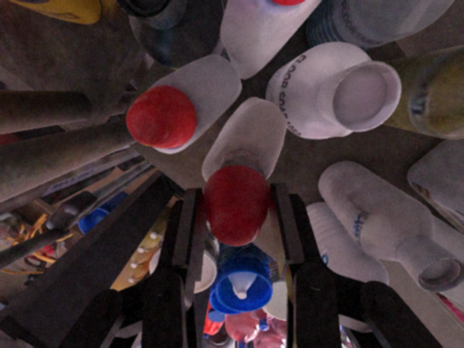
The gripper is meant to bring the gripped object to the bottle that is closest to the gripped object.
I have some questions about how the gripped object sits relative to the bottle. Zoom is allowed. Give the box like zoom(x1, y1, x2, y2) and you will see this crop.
zoom(170, 120, 290, 240)
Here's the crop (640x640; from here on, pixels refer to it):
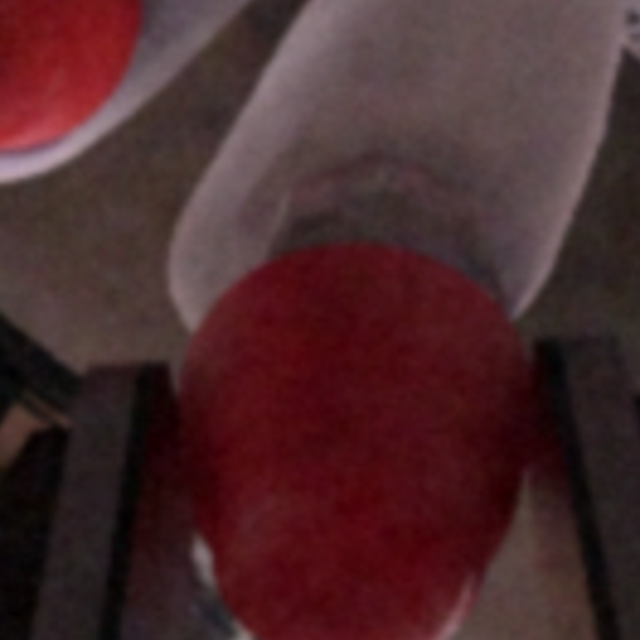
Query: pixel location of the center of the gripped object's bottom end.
x=356, y=405
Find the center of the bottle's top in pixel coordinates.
x=377, y=301
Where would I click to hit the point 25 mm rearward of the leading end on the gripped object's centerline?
x=347, y=554
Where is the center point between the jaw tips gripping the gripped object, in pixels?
x=355, y=457
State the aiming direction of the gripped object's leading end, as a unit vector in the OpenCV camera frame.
[0.05, -0.37, 0.93]
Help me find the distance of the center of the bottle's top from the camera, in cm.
12.0 cm
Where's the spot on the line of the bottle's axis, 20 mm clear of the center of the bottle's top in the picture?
x=374, y=383
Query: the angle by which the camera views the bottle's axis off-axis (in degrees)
22°
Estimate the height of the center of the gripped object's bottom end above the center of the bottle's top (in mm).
15 mm
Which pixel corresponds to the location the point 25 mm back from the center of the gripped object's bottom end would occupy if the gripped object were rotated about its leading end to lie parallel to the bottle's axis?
x=346, y=554
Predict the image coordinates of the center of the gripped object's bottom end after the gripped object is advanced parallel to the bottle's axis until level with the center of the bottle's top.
x=360, y=344
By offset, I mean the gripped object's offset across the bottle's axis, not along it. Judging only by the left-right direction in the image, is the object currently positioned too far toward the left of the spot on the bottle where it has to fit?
Yes
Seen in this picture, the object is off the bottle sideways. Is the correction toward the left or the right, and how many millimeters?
Toward the right, 2 mm
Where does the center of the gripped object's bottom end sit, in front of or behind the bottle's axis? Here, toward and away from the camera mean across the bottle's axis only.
Behind
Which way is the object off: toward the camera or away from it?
Away from the camera, 5 mm.
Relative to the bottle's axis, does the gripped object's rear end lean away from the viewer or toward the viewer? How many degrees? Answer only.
0°
